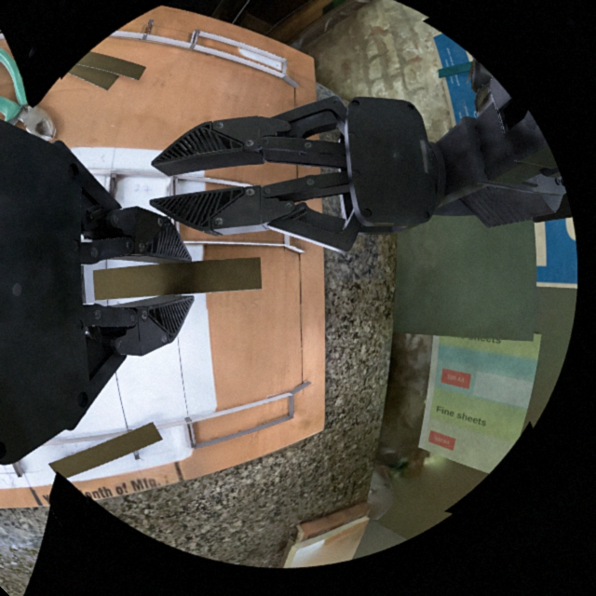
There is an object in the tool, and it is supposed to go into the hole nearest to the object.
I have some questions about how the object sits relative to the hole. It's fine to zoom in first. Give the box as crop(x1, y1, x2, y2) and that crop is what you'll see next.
crop(40, 210, 210, 380)
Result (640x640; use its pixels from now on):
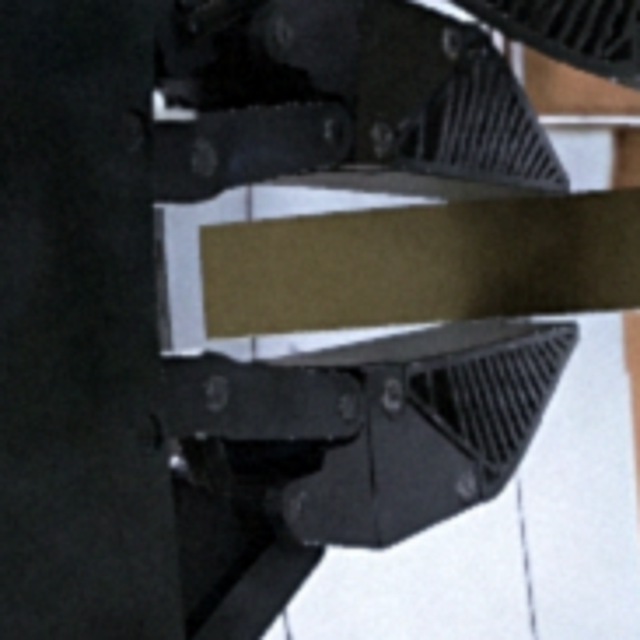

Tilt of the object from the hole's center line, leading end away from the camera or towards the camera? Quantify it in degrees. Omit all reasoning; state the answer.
Away, 1°

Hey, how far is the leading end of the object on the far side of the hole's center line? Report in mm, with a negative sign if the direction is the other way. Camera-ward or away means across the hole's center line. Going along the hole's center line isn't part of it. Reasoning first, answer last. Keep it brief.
Leading end at (201, 283), hole at (162, 297)
Gap along the axis ≈ 13.7 mm
Pushed straight in, it lands at (148, 289)
Its miss has a component of 12.8 px towards the camera
Scale that way ≈ 2.14 px/mm
Offset = 12.8 / 2.14 = 6.0 mm
Answer: -6.0

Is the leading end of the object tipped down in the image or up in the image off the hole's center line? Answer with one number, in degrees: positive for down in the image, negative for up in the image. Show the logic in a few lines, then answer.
Leading end at (201, 283)
50 mm back along its center line: (417, 265)
If it were straight, that would be at (418, 264)
The difference has a component of 0.2 px down in the image
At about 5.11 px/mm, that's 0.2 / 5.11 = 0.0 mm
Its back end leans asin(0.0 / 50) = 0° that way
Answer: 0

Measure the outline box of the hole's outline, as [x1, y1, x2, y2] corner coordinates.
[156, 239, 169, 356]

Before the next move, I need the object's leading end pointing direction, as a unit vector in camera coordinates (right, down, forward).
[-0.98, 0.07, -0.21]

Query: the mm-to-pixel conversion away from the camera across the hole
2.1
